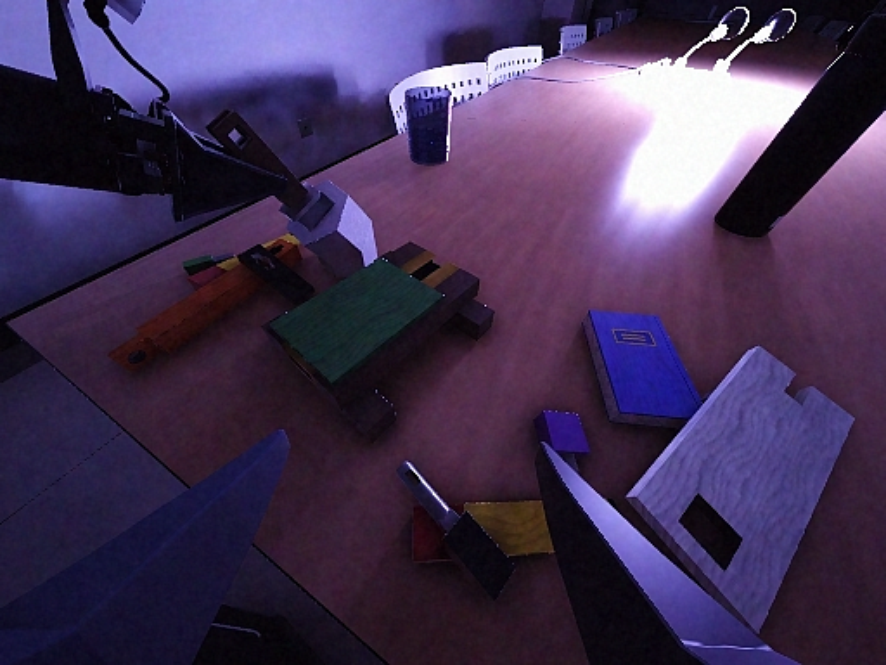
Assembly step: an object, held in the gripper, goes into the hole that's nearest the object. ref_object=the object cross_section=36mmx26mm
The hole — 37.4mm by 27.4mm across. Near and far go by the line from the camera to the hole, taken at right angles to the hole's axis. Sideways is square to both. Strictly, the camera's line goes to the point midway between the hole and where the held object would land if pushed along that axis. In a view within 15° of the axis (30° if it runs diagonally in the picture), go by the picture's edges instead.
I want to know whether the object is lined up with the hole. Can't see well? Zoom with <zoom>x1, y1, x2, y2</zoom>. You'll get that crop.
<zoom>210, 90, 400, 280</zoom>
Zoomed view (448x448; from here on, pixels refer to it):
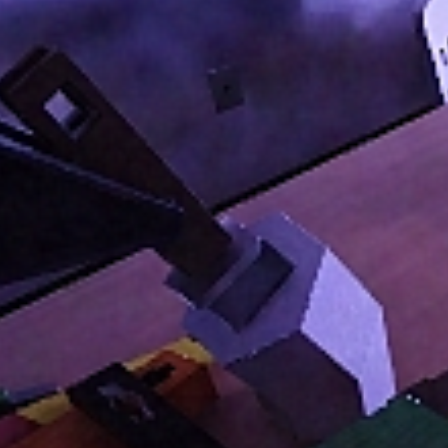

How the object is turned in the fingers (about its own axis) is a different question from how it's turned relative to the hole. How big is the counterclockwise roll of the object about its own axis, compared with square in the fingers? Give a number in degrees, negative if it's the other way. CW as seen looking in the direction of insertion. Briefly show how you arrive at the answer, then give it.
Across its leading end, its midline runs from (189, 304) to (251, 240)
Square in the fingers, that would run from (187, 303) to (252, 241)
So it's rolled about 5° counterclockwise
Answer: 5

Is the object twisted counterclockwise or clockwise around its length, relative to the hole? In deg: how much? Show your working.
Across its leading end, its midline runs from (189, 304) to (251, 240)
Matched to the hole, that would run from (187, 303) to (252, 241)
So it's rolled about 5° counterclockwise
Answer: 5 degrees counterclockwise

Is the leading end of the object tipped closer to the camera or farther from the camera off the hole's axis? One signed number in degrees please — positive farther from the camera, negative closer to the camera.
-11

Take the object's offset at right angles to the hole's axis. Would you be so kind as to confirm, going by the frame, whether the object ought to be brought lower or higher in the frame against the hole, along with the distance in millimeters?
Higher, 3.7 mm

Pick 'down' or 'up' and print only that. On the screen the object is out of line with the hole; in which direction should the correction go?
up

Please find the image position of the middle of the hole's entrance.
(250, 286)

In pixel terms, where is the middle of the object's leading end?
(220, 272)

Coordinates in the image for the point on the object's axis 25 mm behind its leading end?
(169, 219)

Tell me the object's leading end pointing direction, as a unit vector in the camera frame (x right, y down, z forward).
[0.37, 0.43, 0.82]

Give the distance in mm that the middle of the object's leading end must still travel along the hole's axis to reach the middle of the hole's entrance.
12.3 mm

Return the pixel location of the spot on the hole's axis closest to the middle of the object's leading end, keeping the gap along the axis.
(229, 267)

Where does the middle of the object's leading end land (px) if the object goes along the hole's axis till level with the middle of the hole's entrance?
(242, 290)
